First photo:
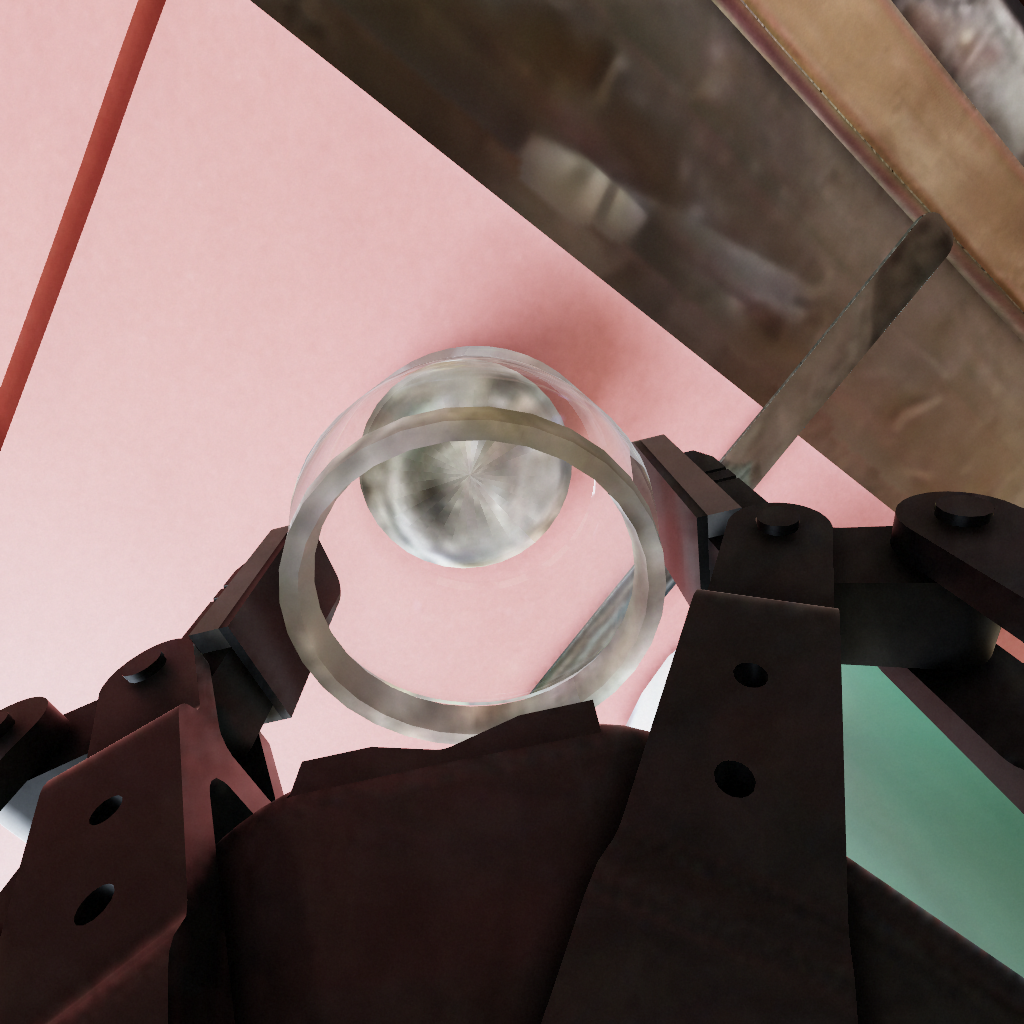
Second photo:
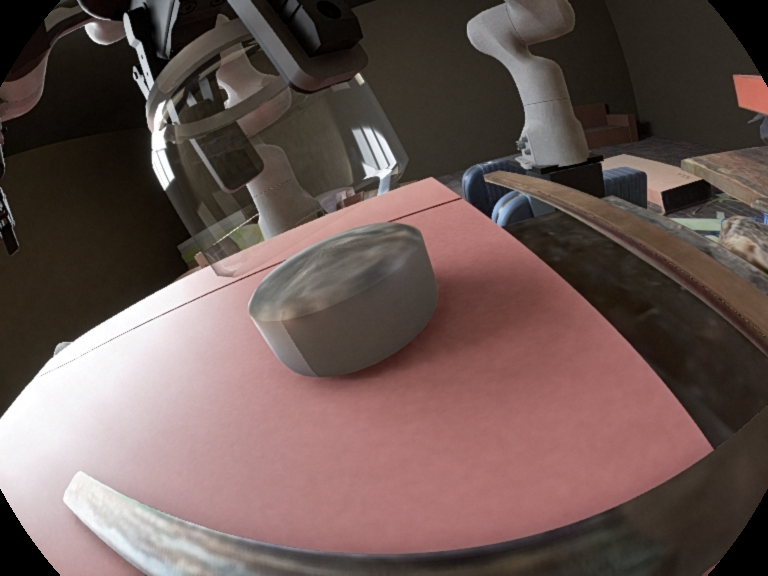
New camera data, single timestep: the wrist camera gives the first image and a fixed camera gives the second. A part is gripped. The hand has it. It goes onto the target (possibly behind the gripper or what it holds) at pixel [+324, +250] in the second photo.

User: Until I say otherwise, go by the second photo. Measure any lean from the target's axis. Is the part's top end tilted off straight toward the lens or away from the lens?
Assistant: Away from the lens, 4 degrees.

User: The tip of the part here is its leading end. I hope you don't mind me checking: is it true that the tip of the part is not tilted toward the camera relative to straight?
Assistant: No

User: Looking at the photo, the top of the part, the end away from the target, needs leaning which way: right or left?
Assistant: right

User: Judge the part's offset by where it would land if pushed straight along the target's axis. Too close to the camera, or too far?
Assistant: Too close.

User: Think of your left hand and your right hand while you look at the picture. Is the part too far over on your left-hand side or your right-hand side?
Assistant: It's too far over on the right-hand side.

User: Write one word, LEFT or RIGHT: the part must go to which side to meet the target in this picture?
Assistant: LEFT

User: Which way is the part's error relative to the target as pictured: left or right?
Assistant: Right
